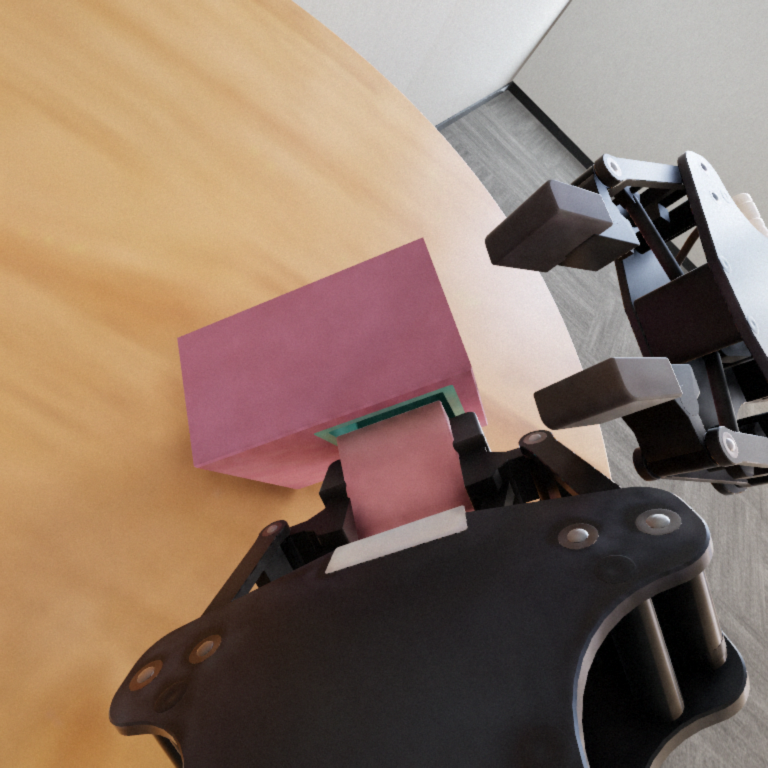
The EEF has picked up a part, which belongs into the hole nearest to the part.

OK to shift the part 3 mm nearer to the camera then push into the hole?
Not yet. Swing the part's back end 10° further from the camera, pivoting on its leading end. Then make that move, and slide it straight in.

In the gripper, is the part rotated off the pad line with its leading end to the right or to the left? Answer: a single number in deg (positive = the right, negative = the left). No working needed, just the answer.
0

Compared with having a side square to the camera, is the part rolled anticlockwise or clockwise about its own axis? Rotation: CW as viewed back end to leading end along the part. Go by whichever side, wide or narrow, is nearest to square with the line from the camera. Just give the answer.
Anticlockwise

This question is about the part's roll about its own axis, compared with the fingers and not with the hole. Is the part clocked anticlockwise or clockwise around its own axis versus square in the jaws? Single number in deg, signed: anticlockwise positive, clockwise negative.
-1
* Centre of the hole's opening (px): x=398, y=425
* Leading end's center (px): x=401, y=437
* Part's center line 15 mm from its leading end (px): x=414, y=485
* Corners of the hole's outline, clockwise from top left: x=327, y=432, x=442, y=391, x=457, y=420, x=363, y=452
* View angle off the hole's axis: 74°
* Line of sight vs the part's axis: 65°
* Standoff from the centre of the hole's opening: 3 mm
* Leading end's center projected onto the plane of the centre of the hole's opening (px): x=398, y=428
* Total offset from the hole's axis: 3 mm
